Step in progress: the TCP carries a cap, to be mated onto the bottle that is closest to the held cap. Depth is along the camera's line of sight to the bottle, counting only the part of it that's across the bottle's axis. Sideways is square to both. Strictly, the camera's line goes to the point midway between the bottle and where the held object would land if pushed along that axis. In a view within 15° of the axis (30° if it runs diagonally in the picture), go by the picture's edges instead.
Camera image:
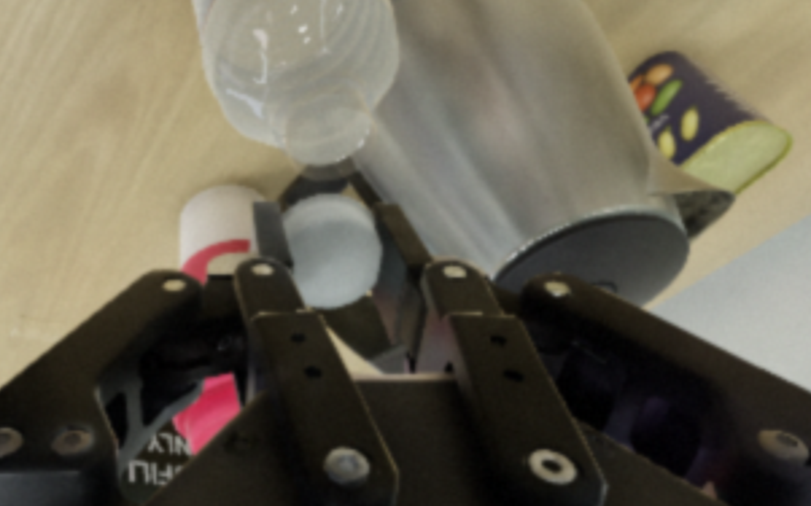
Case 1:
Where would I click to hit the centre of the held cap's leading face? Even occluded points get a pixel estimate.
x=324, y=243
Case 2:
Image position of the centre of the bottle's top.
x=327, y=131
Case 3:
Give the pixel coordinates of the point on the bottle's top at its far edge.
x=336, y=162
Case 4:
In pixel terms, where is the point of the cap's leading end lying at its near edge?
x=307, y=197
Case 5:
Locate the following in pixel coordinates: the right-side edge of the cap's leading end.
x=377, y=225
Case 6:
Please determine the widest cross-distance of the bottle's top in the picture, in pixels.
90 px
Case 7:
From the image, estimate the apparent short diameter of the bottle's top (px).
68 px
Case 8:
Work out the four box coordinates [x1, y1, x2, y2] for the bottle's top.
[284, 92, 371, 165]
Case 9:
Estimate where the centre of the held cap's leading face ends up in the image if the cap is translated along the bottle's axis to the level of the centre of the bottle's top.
x=301, y=166
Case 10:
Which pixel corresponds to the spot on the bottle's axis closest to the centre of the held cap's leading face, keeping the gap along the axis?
x=354, y=207
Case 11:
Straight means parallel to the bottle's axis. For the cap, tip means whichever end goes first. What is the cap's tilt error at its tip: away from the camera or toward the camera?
The tip is off by 19° away from the camera.
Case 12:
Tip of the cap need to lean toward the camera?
Yes
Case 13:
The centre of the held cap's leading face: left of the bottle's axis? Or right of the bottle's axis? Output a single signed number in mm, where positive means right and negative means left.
-10
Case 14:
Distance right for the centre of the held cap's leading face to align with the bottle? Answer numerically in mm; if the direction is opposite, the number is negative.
10
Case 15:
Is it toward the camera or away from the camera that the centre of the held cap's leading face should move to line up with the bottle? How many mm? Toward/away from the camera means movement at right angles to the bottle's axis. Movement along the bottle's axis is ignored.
Toward, 10 mm
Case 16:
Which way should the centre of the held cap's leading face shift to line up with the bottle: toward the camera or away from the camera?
Toward
